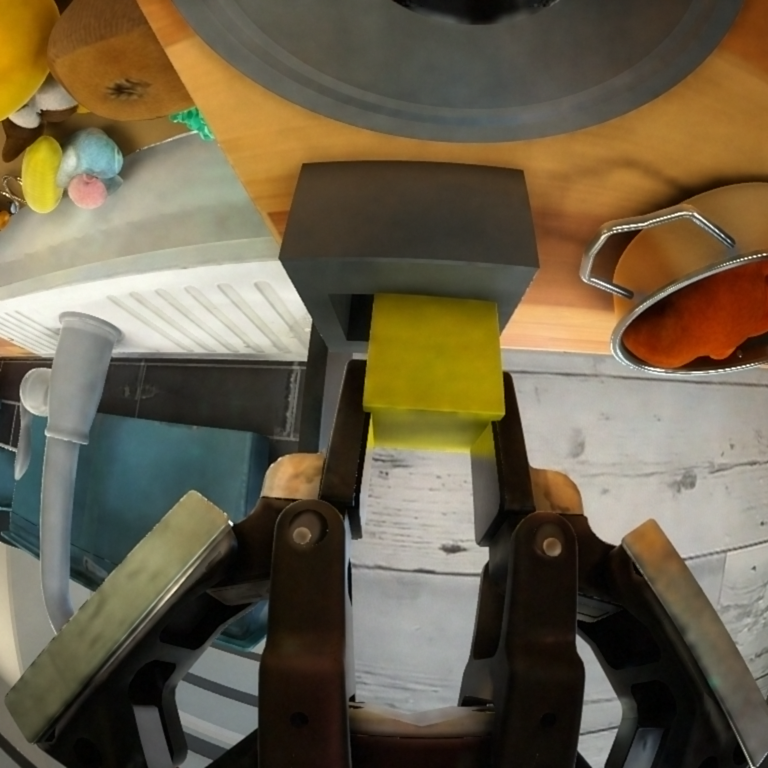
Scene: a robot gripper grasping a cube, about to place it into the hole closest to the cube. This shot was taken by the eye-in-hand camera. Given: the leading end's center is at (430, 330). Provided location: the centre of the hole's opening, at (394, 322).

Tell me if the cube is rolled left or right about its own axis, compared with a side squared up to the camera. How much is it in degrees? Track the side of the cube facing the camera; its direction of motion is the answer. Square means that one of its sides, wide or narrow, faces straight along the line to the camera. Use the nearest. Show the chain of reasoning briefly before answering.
Across its leading end, its midline runs from (375, 326) to (483, 334)
Square to the camera, that would run from (376, 329) to (484, 331)
So it's rolled about 5° right
=> 5 degrees right

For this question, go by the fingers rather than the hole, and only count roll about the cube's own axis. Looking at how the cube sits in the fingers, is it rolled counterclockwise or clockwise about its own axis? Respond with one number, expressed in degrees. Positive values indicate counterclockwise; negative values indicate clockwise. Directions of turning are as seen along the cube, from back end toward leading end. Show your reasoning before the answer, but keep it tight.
Across its leading end, its midline runs from (375, 326) to (483, 334)
Square in the fingers, that would run from (375, 326) to (483, 334)
So it's rolled about 0°
=> 0

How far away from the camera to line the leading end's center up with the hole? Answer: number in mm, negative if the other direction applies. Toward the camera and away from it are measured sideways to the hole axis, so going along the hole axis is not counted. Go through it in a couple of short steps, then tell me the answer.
Leading end at (430, 330), hole at (394, 322)
Gap along the axis ≈ 3.3 mm
Pushed straight in, it lands at (430, 319)
Its miss has a component of 4.7 px towards the camera
Scale that way ≈ 1.51 px/mm
Offset = 4.7 / 1.51 = 3.1 mm
=> 3.1

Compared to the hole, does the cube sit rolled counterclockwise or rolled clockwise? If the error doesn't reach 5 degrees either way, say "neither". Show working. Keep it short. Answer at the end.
Across its leading end, its midline runs from (375, 326) to (483, 334)
Matched to the hole, that would run from (375, 328) to (483, 333)
So it's rolled about 3° clockwise
=> neither

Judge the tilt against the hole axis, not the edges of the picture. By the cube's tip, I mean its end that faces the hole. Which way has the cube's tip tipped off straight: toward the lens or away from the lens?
Away from the lens, by 10°.

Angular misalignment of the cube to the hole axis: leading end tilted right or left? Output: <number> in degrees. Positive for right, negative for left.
0
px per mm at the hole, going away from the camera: 1.5
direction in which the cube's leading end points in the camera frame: [0.07, -0.90, 0.42]
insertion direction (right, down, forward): [0.07, -0.97, 0.25]
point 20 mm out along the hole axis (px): (389, 392)
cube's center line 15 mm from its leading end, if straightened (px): (428, 385)
